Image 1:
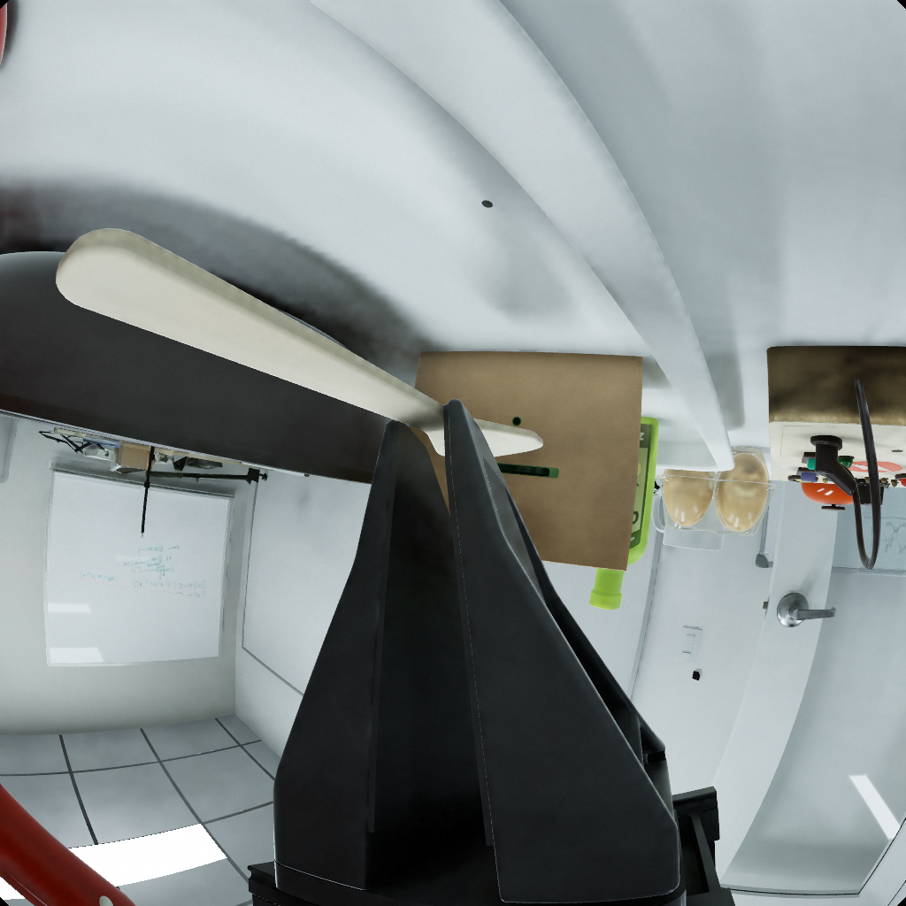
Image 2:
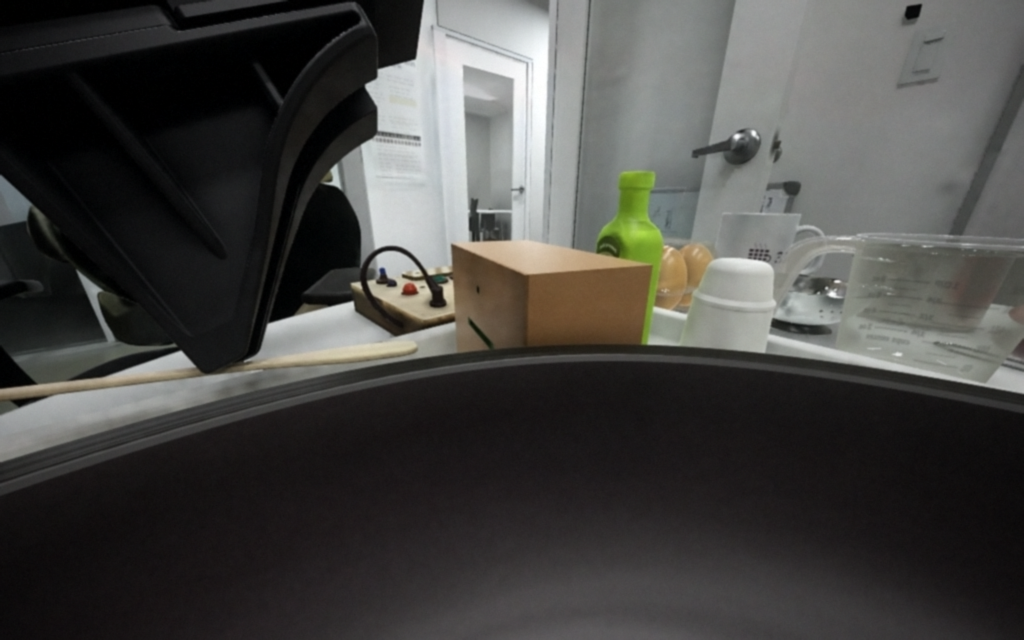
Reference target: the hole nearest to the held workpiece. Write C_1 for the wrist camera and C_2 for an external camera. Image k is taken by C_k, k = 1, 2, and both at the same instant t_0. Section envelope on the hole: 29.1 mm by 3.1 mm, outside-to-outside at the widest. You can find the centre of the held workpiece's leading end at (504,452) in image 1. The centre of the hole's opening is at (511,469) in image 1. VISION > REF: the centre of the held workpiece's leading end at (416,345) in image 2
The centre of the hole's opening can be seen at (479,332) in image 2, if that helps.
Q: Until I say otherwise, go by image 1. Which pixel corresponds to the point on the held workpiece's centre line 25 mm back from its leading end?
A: (482,441)
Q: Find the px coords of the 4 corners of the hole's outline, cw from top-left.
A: (475,461), (549,468), (548,476), (474,469)
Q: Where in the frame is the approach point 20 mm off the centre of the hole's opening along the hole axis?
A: (498,463)
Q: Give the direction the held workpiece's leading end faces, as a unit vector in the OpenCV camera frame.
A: [0.34, 0.11, 0.93]
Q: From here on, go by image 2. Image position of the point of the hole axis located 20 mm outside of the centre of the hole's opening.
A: (431,339)
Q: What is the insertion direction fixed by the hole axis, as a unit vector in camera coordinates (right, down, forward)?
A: [0.92, -0.12, 0.37]
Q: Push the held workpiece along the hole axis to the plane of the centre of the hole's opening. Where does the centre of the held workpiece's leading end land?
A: (477,336)
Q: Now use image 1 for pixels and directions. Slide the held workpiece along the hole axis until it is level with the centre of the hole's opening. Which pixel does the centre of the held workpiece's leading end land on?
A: (520,461)
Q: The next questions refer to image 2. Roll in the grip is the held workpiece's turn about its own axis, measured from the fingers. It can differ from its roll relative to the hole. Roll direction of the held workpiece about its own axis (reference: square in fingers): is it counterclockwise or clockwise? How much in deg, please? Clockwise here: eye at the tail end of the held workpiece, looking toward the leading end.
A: Clockwise, 7°
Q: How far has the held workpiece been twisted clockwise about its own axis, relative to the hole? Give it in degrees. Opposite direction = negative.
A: -13
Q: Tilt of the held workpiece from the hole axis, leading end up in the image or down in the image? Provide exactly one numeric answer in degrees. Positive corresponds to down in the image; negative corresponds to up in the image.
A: 2
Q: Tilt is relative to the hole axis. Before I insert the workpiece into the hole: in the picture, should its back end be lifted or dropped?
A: Dropped
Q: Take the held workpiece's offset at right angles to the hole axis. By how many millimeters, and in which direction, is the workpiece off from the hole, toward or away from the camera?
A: 4.0 mm away from the camera
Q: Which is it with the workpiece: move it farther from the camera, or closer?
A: Move it closer to the camera, 4.0 mm.
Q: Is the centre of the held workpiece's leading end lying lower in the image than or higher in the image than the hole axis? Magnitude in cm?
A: Lower, 0.18 cm
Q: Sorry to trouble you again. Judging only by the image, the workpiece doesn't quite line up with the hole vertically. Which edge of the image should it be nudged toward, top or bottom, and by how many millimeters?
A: Top, 1.8 mm
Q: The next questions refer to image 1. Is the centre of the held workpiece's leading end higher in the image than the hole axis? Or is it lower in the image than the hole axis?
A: Higher
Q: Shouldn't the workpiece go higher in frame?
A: No
